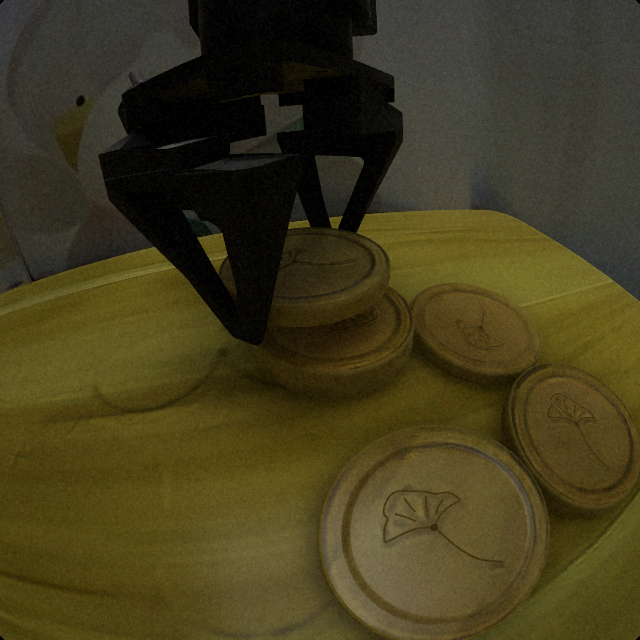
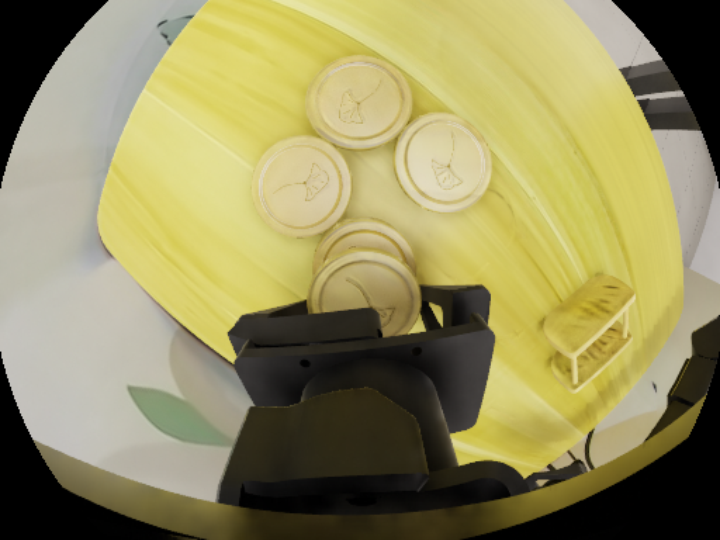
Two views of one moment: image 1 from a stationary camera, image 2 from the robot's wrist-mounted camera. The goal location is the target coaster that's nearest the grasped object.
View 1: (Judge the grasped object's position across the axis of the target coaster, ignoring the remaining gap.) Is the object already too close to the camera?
No

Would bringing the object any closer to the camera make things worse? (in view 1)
No

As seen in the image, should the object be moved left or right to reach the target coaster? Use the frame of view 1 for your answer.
Right

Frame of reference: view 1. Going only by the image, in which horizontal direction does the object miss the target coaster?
Leftward

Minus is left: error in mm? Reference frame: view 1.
-12.2 mm
